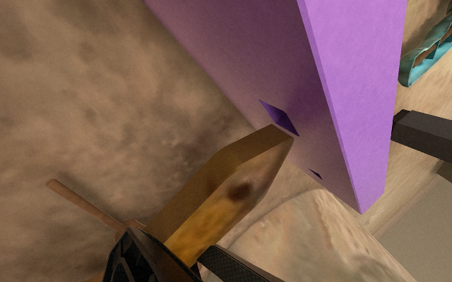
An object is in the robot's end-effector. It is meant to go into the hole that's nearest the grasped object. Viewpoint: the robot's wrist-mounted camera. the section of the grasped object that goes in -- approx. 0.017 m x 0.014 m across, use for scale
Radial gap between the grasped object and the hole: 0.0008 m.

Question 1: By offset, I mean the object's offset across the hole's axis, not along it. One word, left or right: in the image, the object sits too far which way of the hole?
right

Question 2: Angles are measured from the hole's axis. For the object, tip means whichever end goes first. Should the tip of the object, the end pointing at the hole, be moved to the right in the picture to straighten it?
No
